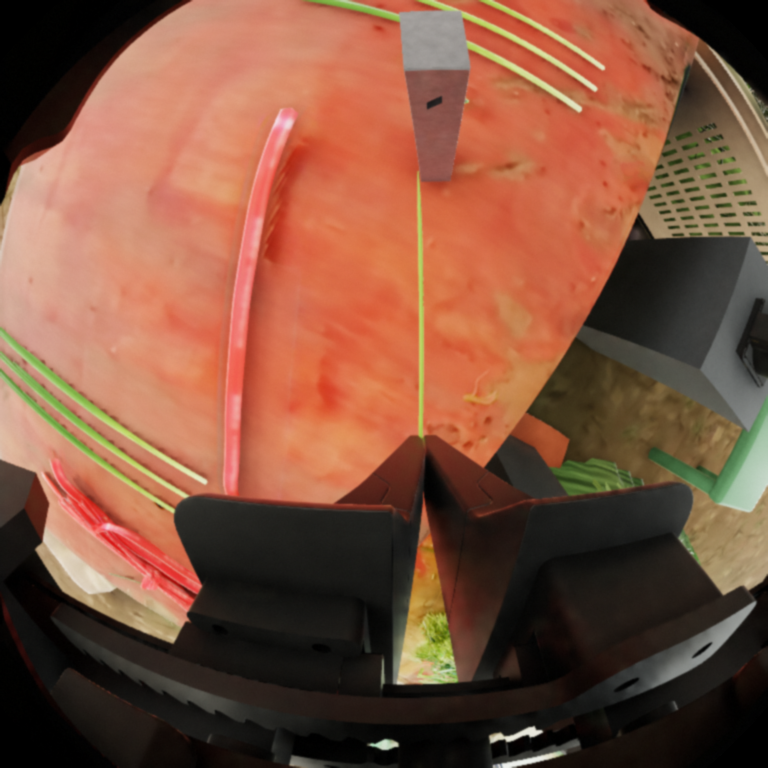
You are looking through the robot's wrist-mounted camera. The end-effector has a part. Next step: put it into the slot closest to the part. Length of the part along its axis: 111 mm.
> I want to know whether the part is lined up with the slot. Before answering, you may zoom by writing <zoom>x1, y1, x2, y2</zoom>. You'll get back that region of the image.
<zoom>330, 30, 580, 280</zoom>
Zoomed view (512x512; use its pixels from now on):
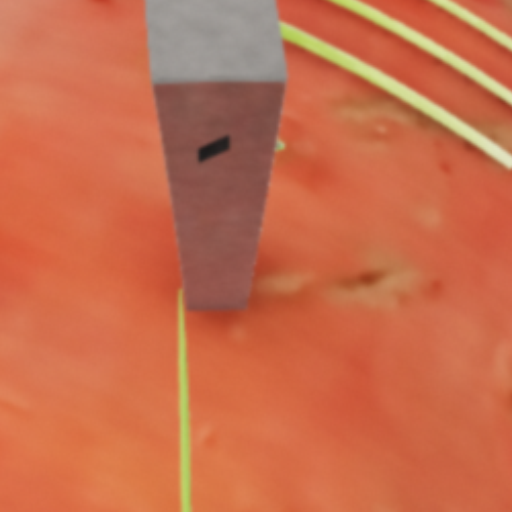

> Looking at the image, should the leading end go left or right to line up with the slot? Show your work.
Leading end at (180, 288), slot at (213, 149)
Gap along the axis ≈ 22.5 mm
Pushed straight in, it lands at (172, 161)
Its miss has a component of 41.7 px left
Scale that way ≈ 6.67 px/mm
Offset = 41.7 / 6.67 = 6.3 mm
=> Right

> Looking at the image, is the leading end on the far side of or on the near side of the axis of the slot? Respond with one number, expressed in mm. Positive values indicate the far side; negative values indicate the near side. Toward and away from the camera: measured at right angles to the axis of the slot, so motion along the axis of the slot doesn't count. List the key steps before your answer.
Leading end at (180, 288), slot at (213, 149)
Gap along the axis ≈ 22.5 mm
Pushed straight in, it lands at (172, 161)
Its miss has a component of 10.7 px to the far side
Scale that way ≈ 2.83 px/mm
Offset = 10.7 / 2.83 = 3.8 mm
=> 3.8

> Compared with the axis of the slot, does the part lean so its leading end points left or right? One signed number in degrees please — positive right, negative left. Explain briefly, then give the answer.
Leading end at (180, 288)
30 mm back along its center line: (185, 479)
If it were straight, that would be at (188, 482)
The difference has a component of 1.5 px left
At about 6.91 px/mm, that's 1.5 / 6.91 = 0.2 mm
Its tail end leans asin(0.2 / 30) = 0° that way
=> 0

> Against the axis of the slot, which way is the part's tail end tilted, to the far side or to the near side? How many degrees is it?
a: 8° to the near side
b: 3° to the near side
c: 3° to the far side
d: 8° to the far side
a

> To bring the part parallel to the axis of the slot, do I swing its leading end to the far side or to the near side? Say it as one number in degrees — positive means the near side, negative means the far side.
8

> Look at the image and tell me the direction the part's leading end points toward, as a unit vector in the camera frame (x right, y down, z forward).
[-0.01, -0.98, -0.18]

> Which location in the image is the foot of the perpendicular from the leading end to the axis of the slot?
(223, 280)
